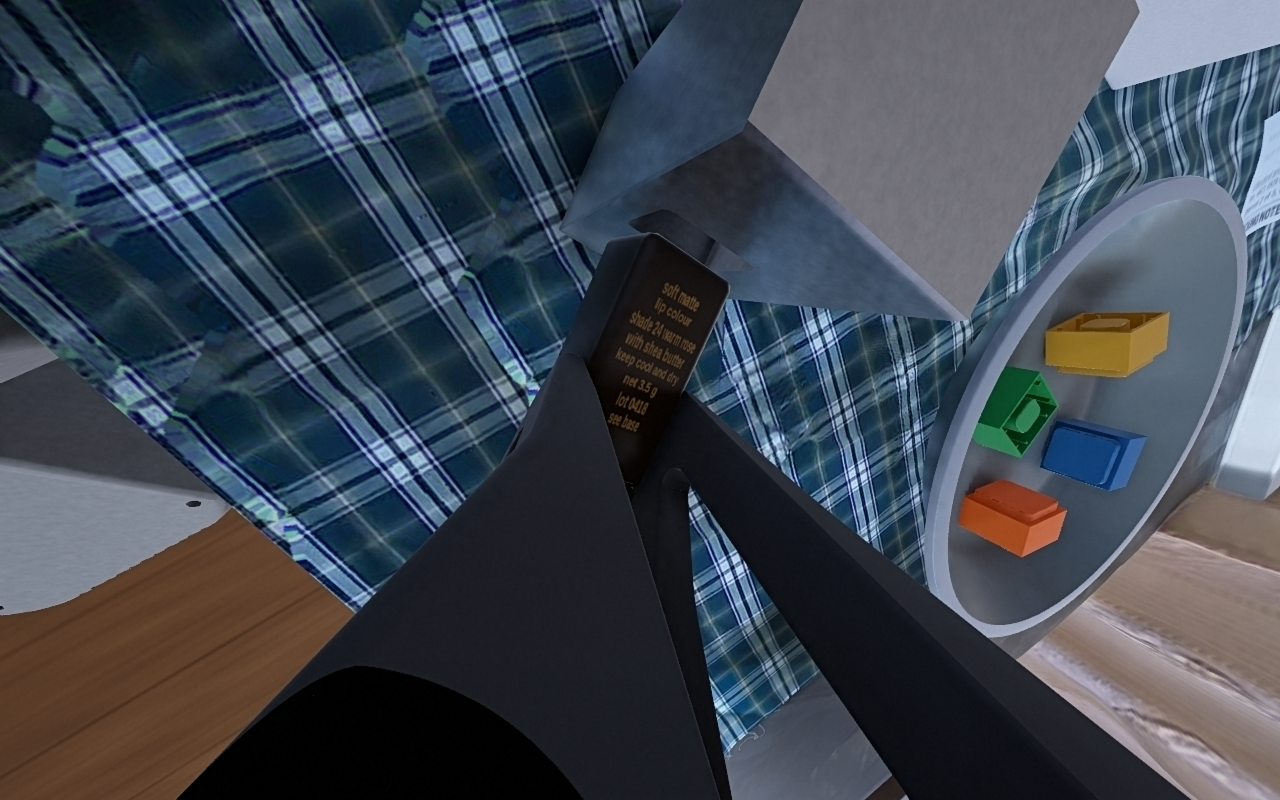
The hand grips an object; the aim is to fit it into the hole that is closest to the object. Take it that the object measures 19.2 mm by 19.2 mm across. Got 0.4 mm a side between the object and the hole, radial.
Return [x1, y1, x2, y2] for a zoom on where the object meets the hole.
[500, 130, 860, 490]
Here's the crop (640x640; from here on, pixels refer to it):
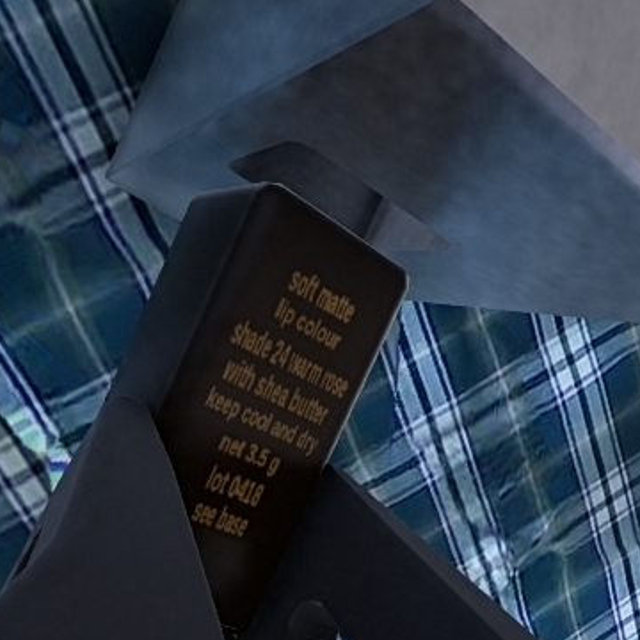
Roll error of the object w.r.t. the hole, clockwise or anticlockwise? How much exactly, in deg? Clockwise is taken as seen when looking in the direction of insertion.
4.8 deg clockwise
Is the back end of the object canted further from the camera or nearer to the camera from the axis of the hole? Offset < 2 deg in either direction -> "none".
none
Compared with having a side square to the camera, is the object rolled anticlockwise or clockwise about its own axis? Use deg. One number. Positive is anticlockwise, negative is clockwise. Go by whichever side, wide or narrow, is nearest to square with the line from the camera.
-26.7
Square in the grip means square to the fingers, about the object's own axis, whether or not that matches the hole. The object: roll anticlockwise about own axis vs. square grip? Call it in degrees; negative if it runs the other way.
-7.8
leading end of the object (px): (302,228)
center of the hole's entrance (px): (334,204)
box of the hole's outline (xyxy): [221, 137, 461, 251]
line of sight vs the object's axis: 75.6 deg
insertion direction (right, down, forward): [0.42, -0.90, -0.11]
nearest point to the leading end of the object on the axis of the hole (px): (319,237)
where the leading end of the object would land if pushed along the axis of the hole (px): (317,195)
